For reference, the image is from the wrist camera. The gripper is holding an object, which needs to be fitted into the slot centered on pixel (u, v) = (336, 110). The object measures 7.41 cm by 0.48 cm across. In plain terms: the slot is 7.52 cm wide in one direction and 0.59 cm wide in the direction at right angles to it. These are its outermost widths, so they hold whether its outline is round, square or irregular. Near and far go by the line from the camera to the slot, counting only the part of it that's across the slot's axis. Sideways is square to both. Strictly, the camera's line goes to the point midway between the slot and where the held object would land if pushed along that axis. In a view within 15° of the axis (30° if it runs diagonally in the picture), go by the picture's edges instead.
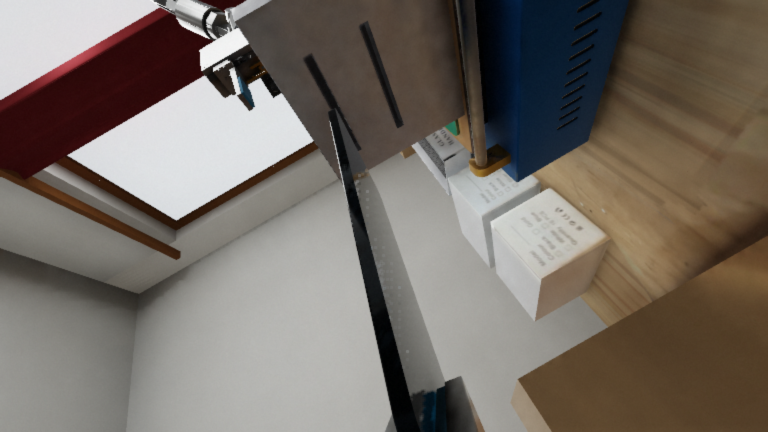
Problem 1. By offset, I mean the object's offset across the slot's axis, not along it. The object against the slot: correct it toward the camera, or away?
toward the camera
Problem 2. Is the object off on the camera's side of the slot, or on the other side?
the other side
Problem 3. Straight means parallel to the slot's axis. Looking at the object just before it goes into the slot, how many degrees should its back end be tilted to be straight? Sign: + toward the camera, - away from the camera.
-6.3°
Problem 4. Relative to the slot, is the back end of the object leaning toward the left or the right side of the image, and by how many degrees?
Toward the left side, 7.5 degrees
